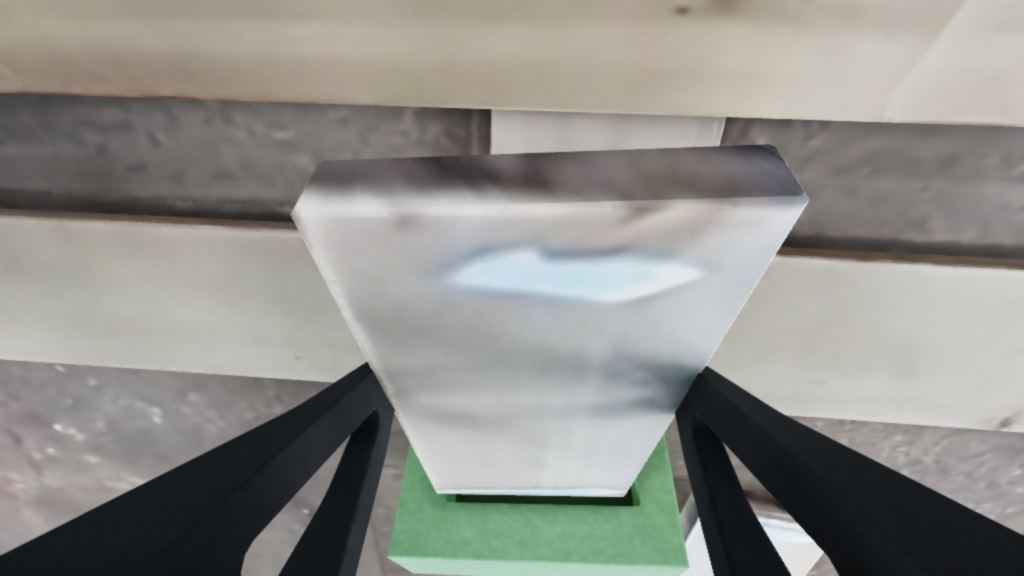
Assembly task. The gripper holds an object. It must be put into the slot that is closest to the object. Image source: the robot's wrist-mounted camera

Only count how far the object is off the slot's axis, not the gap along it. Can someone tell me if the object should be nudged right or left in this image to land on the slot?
It should be nudged right.
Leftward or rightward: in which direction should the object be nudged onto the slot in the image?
Rightward
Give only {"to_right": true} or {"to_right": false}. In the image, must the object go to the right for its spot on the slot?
{"to_right": true}
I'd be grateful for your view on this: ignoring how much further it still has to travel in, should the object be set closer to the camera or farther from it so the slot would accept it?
closer
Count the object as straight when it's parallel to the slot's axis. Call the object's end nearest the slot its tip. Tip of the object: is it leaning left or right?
Left.
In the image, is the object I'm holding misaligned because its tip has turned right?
No
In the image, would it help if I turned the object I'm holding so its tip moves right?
Yes
